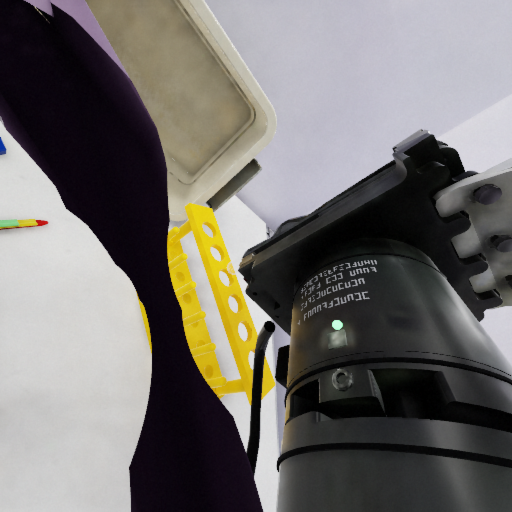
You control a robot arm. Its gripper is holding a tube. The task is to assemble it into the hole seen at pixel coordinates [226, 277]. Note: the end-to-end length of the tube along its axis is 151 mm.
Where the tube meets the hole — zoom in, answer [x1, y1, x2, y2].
[180, 250, 280, 350]
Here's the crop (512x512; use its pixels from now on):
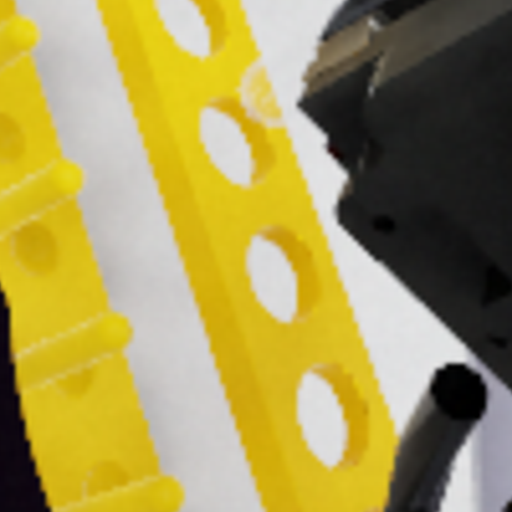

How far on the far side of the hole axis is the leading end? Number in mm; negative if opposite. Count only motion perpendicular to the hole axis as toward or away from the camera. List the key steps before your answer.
Leading end at (251, 105), hole at (238, 140)
Gap along the axis ≈ 16.7 mm
Pushed straight in, it lands at (198, 134)
Its miss has a component of 32.5 px closer to the camera
Scale that way ≈ 2.92 px/mm
Offset = 32.5 / 2.92 = 11.1 mm
Final answer: -11.1

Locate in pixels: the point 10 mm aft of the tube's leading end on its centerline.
(284, 86)

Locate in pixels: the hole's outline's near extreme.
(210, 156)

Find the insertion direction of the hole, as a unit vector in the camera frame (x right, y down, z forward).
[-0.76, 0.42, 0.50]

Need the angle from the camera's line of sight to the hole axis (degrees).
51

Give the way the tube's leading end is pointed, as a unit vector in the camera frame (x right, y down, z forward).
[-0.74, 0.44, 0.51]

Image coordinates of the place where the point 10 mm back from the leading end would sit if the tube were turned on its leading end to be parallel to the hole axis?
(285, 86)
